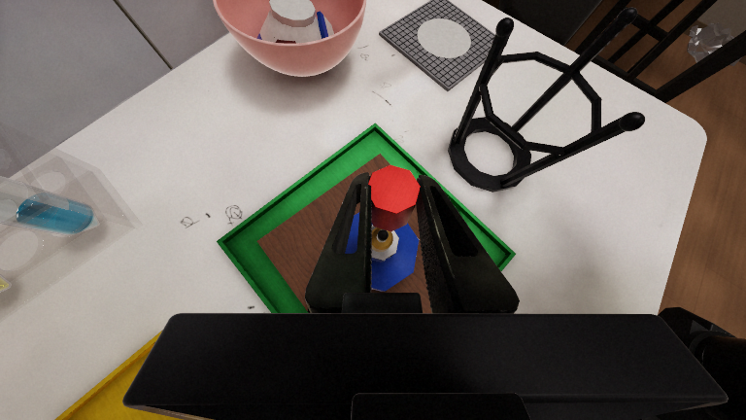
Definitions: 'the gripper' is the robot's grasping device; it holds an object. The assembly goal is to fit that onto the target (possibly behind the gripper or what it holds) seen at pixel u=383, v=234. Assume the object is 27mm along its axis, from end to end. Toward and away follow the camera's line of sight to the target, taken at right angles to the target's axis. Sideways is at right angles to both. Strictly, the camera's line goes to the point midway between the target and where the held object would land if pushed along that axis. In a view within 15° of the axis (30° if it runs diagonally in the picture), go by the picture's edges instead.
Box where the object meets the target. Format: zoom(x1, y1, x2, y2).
zoom(340, 170, 440, 270)
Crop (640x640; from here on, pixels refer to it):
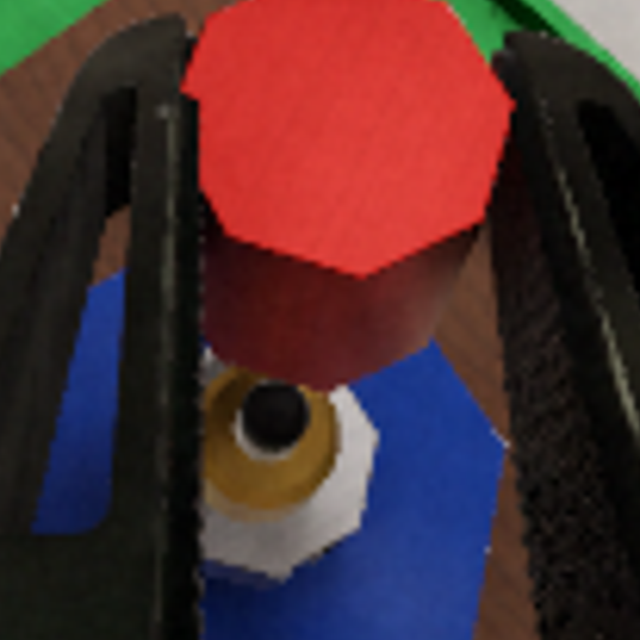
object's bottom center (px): [311, 257]
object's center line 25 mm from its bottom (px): [339, 127]
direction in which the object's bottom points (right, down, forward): [-0.02, 0.39, 0.92]
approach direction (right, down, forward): [-0.07, 0.32, 0.95]
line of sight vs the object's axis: 23°
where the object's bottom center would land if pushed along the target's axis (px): [287, 317]
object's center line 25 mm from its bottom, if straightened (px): [355, 150]
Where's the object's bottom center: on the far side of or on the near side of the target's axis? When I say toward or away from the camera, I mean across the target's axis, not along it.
far side
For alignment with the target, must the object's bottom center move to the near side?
yes
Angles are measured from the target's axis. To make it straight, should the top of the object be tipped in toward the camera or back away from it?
It should be tipped 3 degrees in toward the camera.
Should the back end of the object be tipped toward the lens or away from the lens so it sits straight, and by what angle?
Toward the lens, 3°
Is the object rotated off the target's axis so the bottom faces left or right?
right
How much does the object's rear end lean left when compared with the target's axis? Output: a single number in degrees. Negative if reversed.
4
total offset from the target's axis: 9.6 mm
